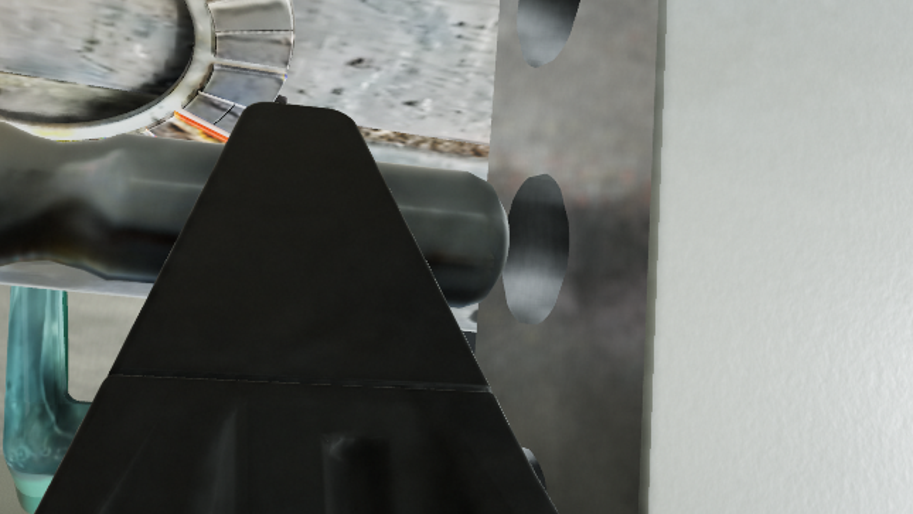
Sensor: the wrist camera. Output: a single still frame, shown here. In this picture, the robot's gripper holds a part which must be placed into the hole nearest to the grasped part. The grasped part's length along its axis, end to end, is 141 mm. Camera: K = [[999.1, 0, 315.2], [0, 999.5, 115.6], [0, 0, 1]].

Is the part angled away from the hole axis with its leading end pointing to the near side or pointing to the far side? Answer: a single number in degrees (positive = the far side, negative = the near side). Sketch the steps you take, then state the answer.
Leading end at (493, 245)
30 mm back along its center line: (216, 210)
If it were straight, that would be at (217, 211)
The difference has a component of 1.1 px to the far side
At about 1.39 px/mm, that's 1.1 / 1.39 = 0.8 mm
Its rear end leans asin(0.8 / 30) = 2° that way, so its leading end points to the near side
=> -2

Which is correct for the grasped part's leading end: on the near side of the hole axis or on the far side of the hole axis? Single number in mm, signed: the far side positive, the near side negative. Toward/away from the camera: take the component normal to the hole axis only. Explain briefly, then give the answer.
Leading end at (493, 245), hole at (532, 248)
Gap along the axis ≈ 2.7 mm
Pushed straight in, it lands at (517, 248)
Its miss has a component of 15.8 px to the far side
Scale that way ≈ 4.16 px/mm
Offset = 15.8 / 4.16 = 3.8 mm
=> 3.8

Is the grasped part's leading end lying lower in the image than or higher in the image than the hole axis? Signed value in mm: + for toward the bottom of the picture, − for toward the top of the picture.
0.2
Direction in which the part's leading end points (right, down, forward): [0.97, 0.14, 0.20]
